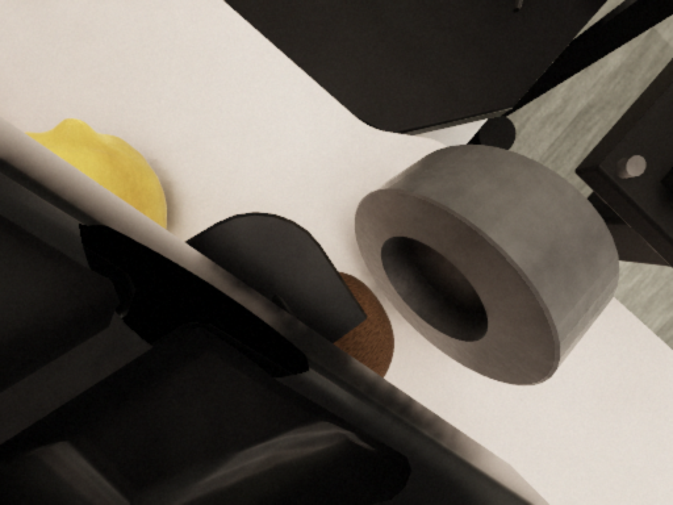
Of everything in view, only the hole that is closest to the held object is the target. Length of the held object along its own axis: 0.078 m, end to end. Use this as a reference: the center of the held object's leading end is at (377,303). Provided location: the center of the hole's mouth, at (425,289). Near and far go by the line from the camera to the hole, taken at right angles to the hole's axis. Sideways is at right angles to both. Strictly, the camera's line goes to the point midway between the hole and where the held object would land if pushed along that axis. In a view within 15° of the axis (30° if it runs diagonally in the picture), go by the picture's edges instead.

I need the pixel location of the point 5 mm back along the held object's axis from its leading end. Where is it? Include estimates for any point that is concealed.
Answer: (368,309)

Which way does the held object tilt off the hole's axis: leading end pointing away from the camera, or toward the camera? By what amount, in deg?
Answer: toward, 6°

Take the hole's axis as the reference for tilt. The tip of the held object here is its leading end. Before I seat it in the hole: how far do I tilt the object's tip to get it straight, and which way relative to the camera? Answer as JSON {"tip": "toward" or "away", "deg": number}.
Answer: {"tip": "away", "deg": 6}

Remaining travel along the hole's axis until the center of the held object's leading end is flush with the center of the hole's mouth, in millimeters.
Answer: 19.0 mm

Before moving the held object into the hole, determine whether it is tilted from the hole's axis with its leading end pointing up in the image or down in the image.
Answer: down

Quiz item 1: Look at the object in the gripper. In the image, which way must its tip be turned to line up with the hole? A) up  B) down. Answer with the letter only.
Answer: A

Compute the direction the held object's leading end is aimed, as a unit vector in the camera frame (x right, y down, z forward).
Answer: [0.85, -0.51, 0.15]

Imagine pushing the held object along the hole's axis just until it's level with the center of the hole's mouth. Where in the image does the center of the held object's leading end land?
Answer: (409,276)

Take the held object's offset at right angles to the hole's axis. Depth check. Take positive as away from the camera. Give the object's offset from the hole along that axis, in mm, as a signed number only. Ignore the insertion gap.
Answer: +2.2

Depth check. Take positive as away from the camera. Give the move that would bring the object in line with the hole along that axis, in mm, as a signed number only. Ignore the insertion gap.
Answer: -2.2

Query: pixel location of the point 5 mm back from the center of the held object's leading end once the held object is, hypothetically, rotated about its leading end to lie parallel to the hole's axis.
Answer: (369,310)

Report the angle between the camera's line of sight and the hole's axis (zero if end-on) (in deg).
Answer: 64°

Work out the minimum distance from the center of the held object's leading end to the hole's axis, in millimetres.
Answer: 8.5 mm
